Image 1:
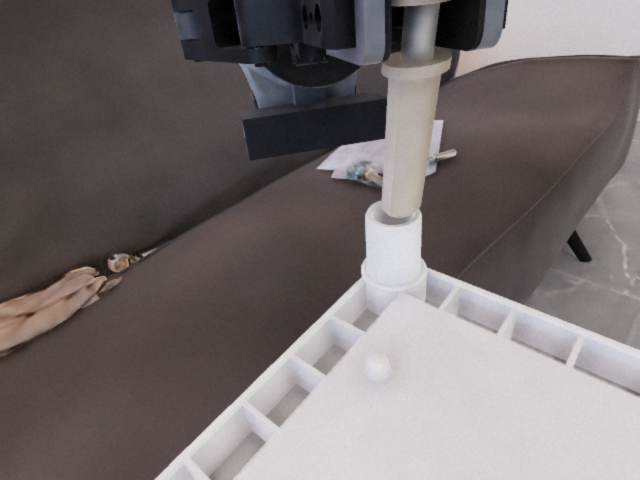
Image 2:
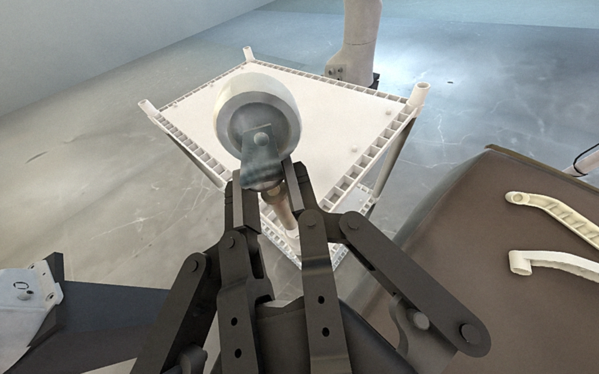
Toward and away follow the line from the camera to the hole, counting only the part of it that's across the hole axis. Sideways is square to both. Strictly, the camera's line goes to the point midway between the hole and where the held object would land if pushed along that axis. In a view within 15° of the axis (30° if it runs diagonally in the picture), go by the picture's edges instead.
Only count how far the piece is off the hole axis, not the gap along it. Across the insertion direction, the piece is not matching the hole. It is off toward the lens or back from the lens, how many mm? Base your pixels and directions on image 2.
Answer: Back from the lens, 3.8 mm.
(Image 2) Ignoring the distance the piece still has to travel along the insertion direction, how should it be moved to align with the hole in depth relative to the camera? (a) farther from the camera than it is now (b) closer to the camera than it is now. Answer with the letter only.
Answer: b
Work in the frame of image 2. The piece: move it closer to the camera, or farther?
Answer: Closer
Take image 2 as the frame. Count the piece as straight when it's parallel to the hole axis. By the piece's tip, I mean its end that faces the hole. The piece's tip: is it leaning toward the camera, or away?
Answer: toward
